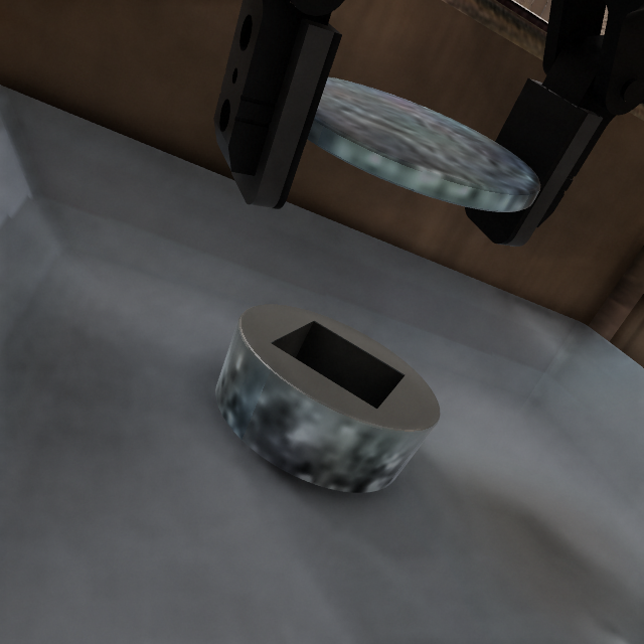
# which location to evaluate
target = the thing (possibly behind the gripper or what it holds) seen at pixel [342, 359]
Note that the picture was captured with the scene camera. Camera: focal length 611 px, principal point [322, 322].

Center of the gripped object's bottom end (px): [404, 146]
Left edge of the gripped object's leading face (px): [279, 94]
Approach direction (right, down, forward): [-0.42, 0.85, 0.32]
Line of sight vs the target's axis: 69°
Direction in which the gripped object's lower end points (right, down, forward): [-0.32, 0.80, 0.51]
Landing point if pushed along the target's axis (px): [304, 347]
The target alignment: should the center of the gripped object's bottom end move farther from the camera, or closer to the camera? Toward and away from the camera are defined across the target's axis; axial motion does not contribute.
Farther
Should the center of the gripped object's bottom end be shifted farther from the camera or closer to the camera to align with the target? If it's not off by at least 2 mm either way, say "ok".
Farther
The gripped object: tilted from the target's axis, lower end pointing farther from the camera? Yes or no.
Yes
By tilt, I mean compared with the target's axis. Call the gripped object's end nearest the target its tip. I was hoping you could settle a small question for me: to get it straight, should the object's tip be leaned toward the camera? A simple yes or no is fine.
Yes
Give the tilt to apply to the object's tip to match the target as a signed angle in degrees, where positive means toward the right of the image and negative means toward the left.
-4°
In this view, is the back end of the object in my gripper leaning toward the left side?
Yes
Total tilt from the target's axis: 12°
